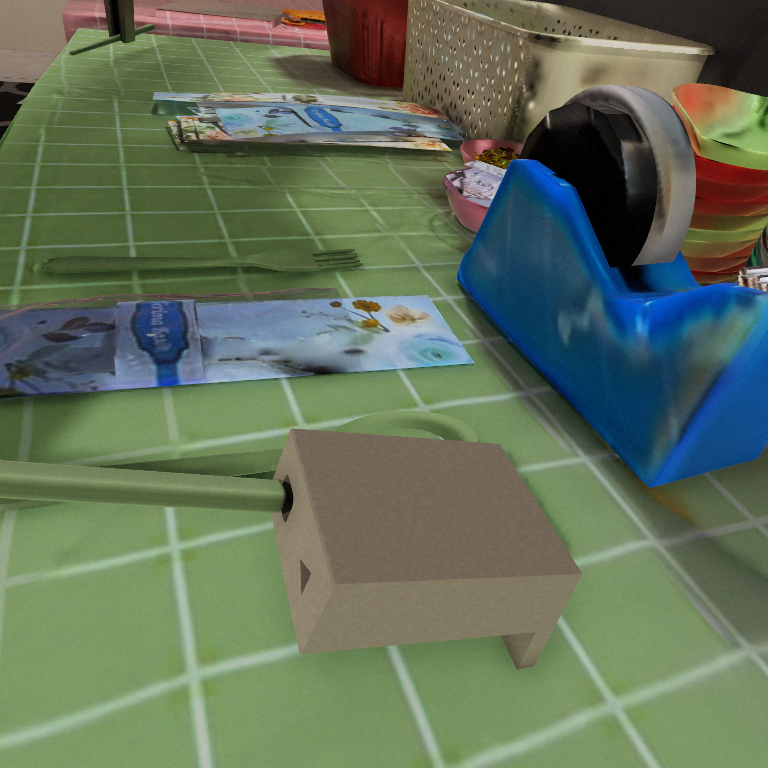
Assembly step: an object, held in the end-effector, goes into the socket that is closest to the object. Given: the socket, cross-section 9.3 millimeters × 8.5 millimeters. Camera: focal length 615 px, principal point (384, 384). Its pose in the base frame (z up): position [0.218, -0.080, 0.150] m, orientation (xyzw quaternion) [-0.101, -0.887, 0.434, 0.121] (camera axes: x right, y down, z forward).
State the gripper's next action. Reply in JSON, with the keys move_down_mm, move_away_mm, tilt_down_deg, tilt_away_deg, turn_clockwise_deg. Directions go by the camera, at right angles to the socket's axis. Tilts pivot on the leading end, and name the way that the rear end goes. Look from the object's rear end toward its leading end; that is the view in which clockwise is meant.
{"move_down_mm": 0.3, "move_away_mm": 0.1, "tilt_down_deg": 2, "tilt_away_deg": 3, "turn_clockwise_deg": 13}
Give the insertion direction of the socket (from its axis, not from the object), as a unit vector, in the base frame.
[-0.97, -0.01, -0.23]
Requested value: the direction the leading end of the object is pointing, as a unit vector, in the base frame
[-0.96, -0.02, -0.29]
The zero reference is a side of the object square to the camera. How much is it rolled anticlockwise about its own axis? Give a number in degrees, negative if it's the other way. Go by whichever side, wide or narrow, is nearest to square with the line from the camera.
-33
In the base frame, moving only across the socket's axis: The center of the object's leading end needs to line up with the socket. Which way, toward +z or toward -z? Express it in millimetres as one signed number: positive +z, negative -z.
-0.3
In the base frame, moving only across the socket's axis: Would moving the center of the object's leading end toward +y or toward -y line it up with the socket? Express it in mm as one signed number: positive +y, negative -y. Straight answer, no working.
0.1
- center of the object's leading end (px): (281, 496)
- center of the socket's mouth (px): (286, 498)
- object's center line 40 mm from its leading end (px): (89, 484)
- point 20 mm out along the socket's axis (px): (196, 496)
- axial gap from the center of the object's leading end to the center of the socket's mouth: 1.2 mm
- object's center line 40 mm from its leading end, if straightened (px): (88, 492)
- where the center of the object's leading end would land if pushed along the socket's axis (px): (286, 496)
